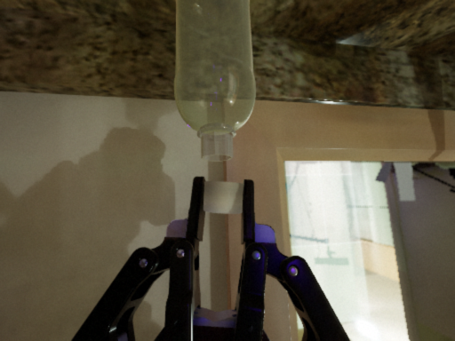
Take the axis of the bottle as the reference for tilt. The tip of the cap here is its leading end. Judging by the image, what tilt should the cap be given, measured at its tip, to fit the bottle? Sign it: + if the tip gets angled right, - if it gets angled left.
-5°

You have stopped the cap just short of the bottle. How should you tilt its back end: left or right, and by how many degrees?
Right, 5°

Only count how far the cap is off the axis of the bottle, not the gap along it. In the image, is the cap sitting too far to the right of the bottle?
Yes

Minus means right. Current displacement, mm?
-4.5 mm
